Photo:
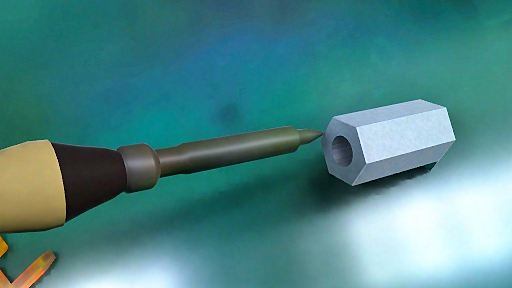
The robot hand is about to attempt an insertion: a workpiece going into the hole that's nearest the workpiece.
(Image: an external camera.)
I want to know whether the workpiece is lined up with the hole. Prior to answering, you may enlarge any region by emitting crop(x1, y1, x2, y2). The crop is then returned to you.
crop(230, 60, 370, 200)
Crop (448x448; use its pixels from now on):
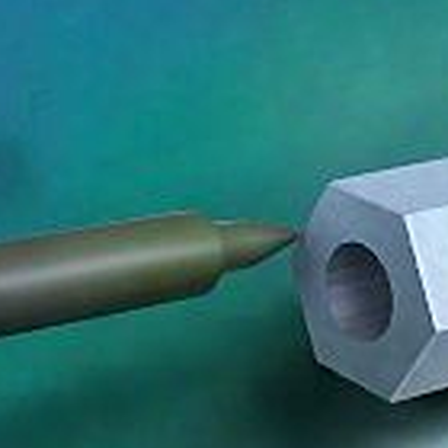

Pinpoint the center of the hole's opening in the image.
(358, 292)

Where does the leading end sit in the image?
(295, 234)

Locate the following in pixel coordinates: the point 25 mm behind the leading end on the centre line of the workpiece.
(74, 275)

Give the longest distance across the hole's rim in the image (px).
102 px

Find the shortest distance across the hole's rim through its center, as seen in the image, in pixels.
64 px

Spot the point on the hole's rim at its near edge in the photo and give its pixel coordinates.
(391, 285)

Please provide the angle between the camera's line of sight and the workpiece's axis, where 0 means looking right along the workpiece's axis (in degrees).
51°

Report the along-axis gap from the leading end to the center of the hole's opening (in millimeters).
1.4 mm

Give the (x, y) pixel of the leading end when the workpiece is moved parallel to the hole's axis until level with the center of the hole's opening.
(307, 231)

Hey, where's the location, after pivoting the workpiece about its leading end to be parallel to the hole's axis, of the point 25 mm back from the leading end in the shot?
(68, 283)

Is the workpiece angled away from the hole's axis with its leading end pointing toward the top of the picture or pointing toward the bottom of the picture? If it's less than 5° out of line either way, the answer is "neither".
neither

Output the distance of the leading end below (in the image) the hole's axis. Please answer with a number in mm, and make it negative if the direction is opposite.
-6.6

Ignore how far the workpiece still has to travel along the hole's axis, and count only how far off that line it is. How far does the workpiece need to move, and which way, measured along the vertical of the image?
6.6 mm toward the bottom

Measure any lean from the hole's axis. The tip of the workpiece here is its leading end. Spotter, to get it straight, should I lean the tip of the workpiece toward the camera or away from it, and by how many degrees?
Toward the camera, 3°

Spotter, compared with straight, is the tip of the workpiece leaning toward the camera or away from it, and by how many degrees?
Away from the camera, 3°

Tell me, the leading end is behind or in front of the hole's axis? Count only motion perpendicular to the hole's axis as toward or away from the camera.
Behind

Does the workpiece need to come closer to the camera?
Yes.
